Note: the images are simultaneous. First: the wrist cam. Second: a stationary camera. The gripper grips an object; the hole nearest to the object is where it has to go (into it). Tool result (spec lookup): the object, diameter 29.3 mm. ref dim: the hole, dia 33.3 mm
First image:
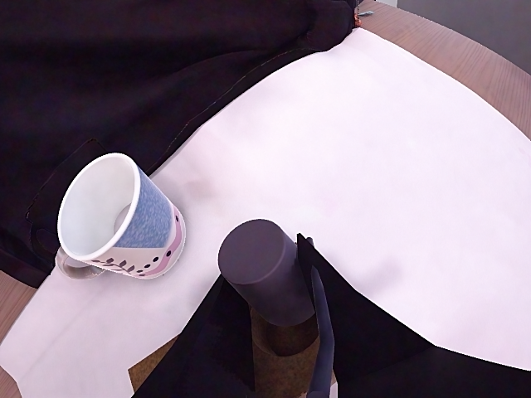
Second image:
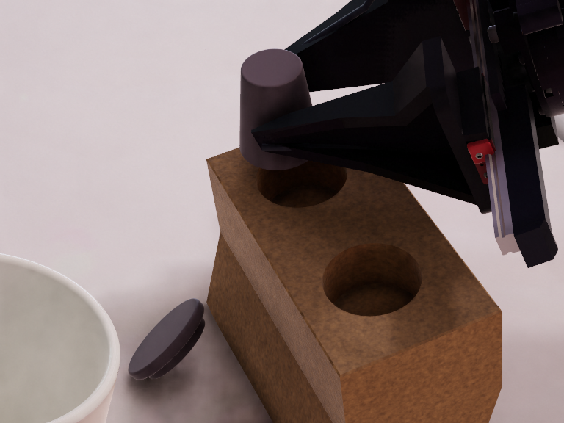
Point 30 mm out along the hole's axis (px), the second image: [293, 112]

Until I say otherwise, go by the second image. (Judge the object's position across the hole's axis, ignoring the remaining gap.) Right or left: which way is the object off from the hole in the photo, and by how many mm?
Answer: Left, 6.1 mm
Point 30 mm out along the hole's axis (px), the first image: [254, 293]
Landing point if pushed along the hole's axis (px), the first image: [296, 299]

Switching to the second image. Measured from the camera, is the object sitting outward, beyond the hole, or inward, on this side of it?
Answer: Outward

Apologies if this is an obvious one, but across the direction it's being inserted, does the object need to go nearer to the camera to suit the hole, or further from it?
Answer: nearer
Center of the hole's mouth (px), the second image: [301, 175]

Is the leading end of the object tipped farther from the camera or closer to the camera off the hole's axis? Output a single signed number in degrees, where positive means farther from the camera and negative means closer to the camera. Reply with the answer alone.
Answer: 0.4

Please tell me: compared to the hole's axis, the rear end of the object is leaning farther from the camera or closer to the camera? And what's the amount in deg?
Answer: Closer, 0.4 deg
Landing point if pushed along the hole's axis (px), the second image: [283, 164]
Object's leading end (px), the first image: [288, 290]
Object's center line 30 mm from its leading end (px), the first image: [256, 256]
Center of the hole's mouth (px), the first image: [284, 318]
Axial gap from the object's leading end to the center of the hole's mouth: 10.7 mm
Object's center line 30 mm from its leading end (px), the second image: [272, 77]
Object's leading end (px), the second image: [279, 142]
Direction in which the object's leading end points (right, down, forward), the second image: [0.08, 0.71, 0.69]
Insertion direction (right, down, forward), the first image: [0.39, 0.63, 0.67]
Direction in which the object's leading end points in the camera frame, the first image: [0.38, 0.61, 0.69]
